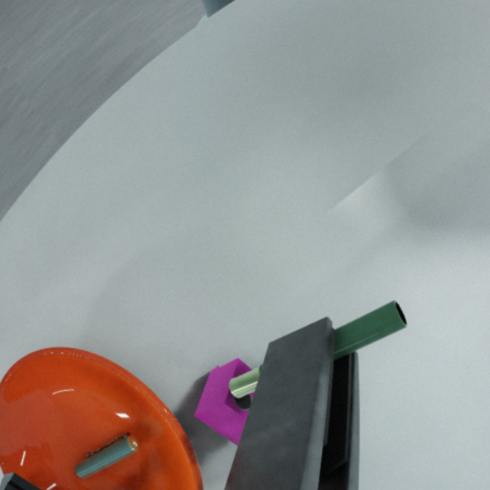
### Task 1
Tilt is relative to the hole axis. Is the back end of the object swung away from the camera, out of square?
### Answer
Yes
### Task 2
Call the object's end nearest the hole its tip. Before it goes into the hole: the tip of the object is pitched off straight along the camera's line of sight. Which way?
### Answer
Toward the lens
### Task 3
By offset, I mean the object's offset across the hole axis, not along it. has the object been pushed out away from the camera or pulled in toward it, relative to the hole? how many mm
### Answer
pulled in toward the camera, 8 mm
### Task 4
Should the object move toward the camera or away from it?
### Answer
away
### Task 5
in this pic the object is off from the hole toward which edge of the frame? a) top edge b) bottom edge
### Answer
a
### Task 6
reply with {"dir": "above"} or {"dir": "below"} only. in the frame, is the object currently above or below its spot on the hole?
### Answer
{"dir": "above"}
